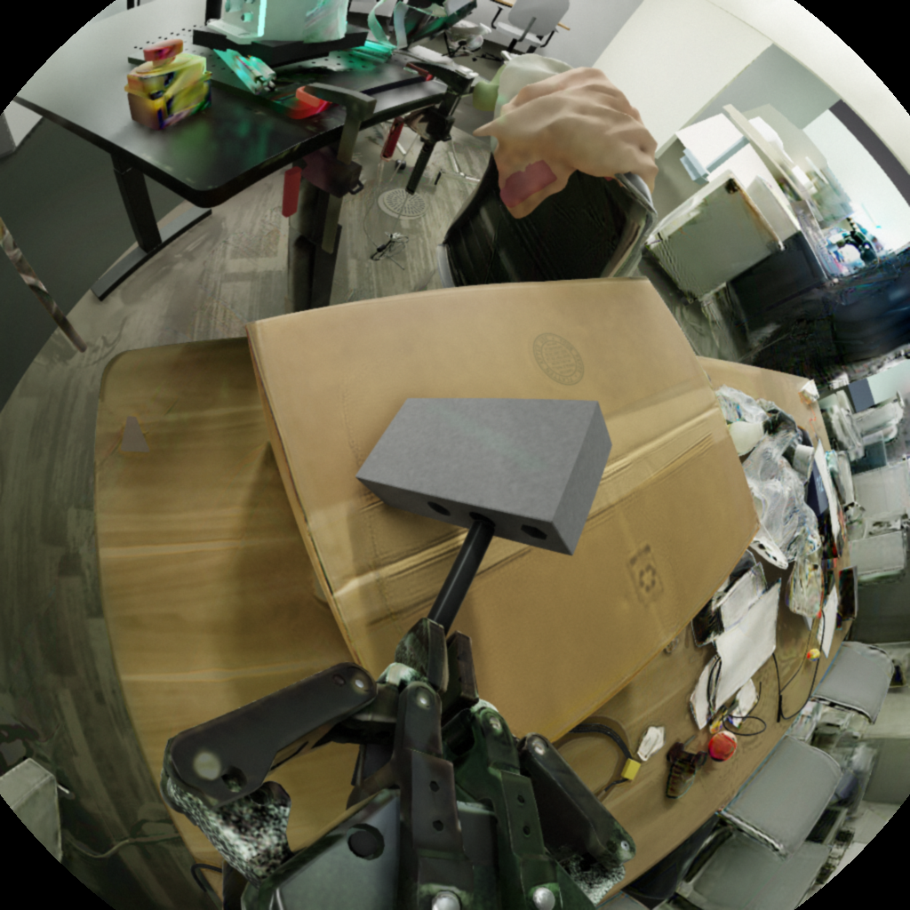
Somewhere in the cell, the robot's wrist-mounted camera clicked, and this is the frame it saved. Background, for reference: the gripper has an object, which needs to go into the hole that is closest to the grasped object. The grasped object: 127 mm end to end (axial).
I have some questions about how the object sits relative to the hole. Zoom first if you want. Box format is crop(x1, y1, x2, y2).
crop(410, 480, 550, 620)
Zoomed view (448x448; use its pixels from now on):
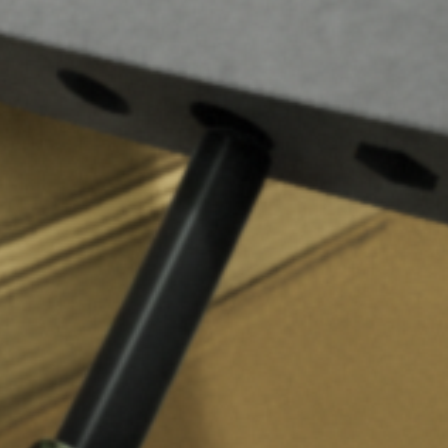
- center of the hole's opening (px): [231, 127]
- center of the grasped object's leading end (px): [241, 141]
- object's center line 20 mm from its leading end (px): [182, 268]
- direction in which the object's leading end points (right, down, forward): [0.42, -0.78, 0.47]
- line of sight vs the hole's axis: 73 degrees
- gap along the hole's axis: 1 mm
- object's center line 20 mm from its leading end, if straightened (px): [176, 268]
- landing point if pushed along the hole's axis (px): [243, 137]
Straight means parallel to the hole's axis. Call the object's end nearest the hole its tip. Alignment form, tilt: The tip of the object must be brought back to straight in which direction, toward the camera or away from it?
The tip must be brought back 4° toward the camera.
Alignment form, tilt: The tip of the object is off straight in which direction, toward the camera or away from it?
The tip is off straight by 4° away from the camera.
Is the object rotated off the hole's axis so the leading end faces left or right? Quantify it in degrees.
2 degrees left
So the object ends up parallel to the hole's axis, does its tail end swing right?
no
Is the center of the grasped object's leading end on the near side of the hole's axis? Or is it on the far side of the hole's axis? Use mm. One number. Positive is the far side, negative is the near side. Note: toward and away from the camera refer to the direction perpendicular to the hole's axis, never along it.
2
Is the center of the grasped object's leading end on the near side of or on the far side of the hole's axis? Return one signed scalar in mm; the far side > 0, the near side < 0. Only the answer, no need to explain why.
2
